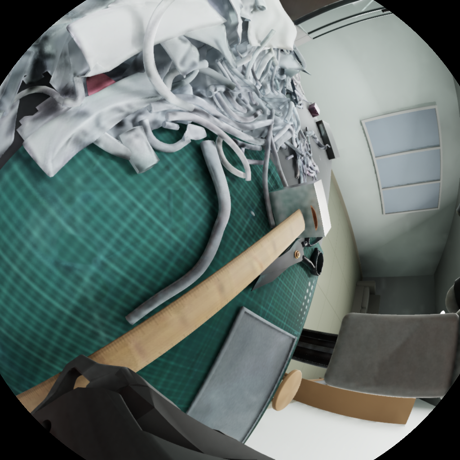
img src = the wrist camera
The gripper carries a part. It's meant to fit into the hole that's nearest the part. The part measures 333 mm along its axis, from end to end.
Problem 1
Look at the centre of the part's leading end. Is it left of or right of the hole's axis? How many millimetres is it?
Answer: Left, 10.1 mm
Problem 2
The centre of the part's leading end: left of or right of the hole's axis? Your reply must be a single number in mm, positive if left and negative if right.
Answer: 10.1
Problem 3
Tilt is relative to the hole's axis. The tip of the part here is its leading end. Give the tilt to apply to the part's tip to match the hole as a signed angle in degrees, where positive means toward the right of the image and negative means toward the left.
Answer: -2°
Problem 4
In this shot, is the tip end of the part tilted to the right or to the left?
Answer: It's tilted to the right.
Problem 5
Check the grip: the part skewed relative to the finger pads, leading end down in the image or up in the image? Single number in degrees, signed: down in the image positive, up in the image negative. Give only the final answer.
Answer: 1
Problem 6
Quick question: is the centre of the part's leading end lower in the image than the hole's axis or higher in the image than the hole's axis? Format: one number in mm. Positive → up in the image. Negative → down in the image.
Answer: 1.4
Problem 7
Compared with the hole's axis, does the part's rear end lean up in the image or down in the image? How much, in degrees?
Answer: Down, 3°
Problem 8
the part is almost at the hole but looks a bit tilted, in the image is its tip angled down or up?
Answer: its tip is angled up.
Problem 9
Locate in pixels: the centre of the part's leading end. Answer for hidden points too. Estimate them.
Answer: (302, 219)
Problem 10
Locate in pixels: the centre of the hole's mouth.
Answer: (314, 218)
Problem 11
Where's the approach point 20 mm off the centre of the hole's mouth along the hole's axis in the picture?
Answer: (309, 223)
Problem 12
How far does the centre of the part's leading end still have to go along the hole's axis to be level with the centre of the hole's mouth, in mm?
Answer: Unclear from this far: roughly 6 to 30 mm. A closer look would help.
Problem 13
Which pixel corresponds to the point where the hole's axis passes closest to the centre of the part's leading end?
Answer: (310, 223)
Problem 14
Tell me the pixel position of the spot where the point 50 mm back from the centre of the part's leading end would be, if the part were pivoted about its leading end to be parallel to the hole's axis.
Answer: (283, 236)
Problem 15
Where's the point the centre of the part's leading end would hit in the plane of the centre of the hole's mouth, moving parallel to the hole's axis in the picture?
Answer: (307, 214)
